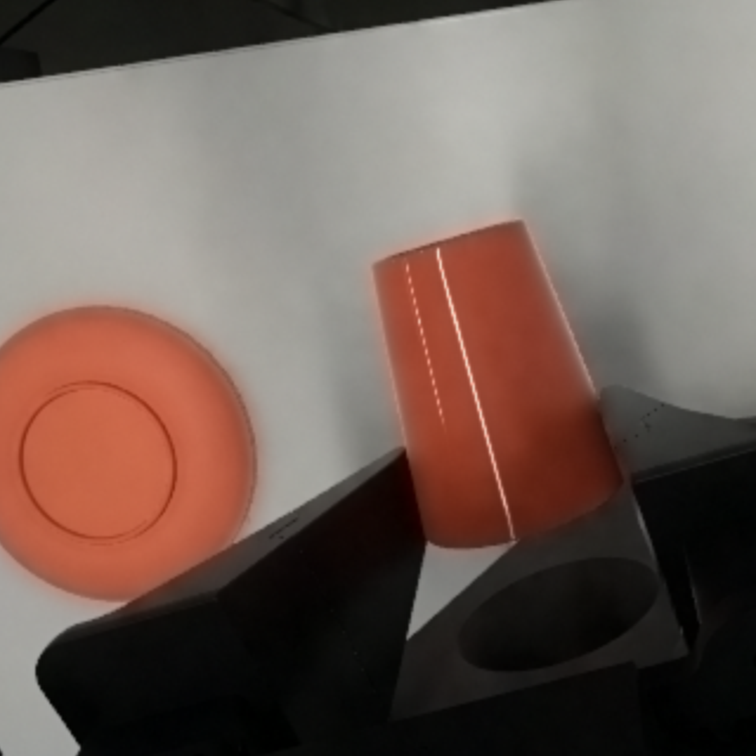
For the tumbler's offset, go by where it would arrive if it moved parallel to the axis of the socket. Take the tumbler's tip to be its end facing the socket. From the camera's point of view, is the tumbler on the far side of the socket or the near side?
The near side
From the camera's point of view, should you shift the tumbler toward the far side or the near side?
The far side
